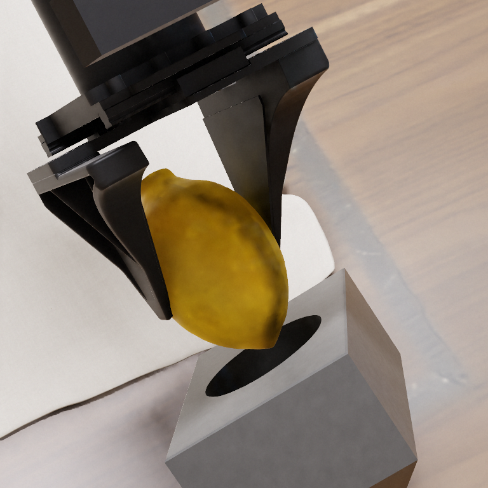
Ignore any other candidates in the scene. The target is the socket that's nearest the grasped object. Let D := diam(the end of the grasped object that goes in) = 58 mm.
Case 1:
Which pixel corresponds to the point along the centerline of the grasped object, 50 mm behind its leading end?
[208, 256]

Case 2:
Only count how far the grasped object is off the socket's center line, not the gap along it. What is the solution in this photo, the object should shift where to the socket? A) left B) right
A

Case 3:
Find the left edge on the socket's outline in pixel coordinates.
[205, 394]

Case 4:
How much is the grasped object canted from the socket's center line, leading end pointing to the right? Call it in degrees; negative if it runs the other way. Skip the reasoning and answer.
+1

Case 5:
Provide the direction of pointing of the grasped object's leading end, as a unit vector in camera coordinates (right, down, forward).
[0.56, 0.79, -0.25]

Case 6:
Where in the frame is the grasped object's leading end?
[272, 347]

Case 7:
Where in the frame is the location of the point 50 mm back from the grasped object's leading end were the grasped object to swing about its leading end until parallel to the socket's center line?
[209, 252]

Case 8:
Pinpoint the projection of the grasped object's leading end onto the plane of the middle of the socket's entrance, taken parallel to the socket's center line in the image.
[276, 352]

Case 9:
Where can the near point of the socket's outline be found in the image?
[272, 369]

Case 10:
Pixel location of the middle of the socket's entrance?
[262, 355]

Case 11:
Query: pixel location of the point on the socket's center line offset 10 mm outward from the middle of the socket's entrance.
[250, 336]

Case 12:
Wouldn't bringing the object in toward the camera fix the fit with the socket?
No

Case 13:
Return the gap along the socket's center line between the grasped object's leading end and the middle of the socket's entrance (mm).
2.7 mm

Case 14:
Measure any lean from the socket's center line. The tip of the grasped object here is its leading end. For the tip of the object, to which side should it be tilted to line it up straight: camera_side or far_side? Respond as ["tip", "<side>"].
["tip", "far_side"]

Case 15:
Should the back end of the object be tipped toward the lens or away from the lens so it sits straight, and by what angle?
Toward the lens, 24°
